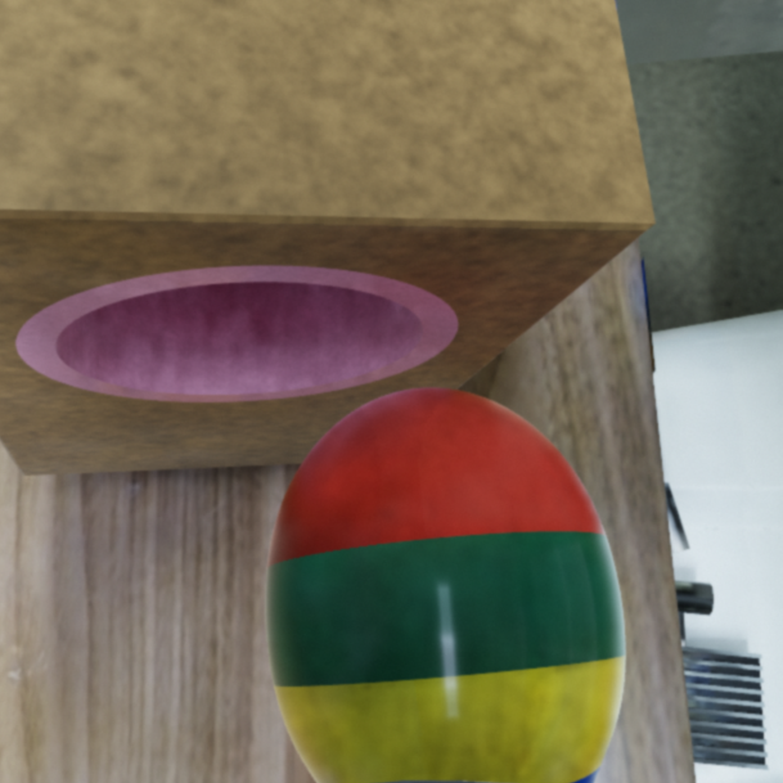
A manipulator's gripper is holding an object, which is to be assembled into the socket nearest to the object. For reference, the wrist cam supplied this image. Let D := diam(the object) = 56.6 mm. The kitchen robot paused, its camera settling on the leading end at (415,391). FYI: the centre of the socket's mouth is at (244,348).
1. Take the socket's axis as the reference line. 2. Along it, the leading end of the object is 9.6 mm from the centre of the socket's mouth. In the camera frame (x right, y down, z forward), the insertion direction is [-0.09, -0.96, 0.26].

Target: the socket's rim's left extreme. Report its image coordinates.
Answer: (63,362)

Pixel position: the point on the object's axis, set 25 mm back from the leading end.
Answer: (432,538)

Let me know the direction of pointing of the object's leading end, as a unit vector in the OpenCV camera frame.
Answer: [-0.10, -0.96, 0.24]

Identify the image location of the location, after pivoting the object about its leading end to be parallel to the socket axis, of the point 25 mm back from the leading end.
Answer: (430,538)

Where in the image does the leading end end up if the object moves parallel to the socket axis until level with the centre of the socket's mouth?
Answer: (409,338)

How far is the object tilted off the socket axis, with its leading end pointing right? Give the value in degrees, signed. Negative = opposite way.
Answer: -1

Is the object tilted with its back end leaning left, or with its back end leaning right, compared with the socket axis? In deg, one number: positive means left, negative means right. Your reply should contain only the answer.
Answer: -1

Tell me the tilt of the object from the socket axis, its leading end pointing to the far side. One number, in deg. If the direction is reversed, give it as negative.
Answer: -1

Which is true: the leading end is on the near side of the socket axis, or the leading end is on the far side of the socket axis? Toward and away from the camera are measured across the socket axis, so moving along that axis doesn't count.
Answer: far side

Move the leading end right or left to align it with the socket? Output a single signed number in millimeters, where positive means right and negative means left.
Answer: -28

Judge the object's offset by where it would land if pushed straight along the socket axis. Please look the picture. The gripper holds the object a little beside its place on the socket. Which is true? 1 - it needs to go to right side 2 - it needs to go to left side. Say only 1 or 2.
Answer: 2

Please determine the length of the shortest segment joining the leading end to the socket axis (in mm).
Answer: 29
